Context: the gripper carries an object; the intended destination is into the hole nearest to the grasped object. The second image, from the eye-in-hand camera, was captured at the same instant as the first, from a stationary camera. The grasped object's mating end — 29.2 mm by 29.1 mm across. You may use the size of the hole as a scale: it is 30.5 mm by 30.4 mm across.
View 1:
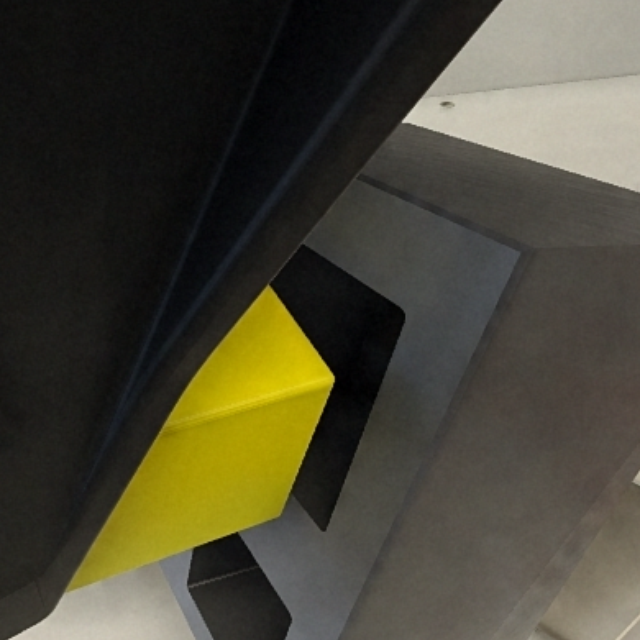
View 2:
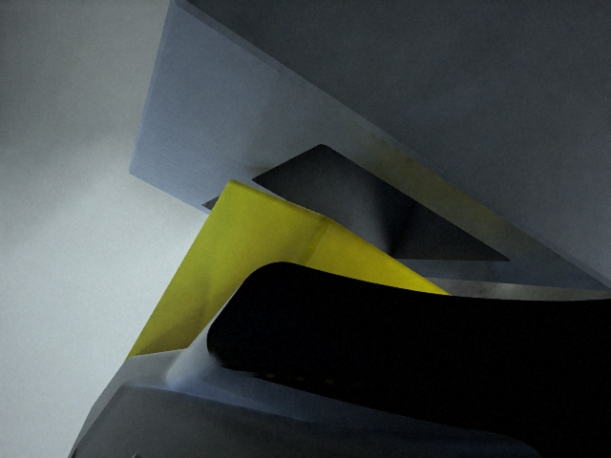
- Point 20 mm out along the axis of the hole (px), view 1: (141, 388)
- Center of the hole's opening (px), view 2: (365, 215)
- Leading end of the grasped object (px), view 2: (343, 238)
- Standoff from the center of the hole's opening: 4.6 mm
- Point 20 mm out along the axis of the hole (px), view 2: (311, 340)
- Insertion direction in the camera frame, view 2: [0.41, -0.89, 0.21]
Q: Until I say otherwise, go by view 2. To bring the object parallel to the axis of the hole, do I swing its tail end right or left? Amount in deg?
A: 5 degrees right
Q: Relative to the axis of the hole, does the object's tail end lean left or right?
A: Left
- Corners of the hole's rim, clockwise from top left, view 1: (253, 210), (408, 312), (324, 534), (219, 402)
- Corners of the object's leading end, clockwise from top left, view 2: (229, 176), (328, 215), (472, 307), (352, 250)
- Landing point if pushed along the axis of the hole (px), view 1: (281, 366)
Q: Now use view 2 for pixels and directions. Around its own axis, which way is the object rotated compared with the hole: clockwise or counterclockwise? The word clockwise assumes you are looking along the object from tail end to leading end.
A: Clockwise
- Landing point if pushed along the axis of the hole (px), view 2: (355, 211)
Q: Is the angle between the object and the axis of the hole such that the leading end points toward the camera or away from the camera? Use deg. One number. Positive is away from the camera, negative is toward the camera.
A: -9
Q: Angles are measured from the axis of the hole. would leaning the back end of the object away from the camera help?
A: no
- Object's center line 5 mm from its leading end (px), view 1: (215, 380)
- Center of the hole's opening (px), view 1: (287, 369)
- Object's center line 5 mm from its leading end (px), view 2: (327, 267)
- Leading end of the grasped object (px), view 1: (251, 370)
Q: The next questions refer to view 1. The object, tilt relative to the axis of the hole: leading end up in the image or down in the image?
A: Up
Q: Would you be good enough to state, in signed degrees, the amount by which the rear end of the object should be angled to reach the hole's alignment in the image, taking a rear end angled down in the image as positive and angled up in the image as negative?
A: -8°
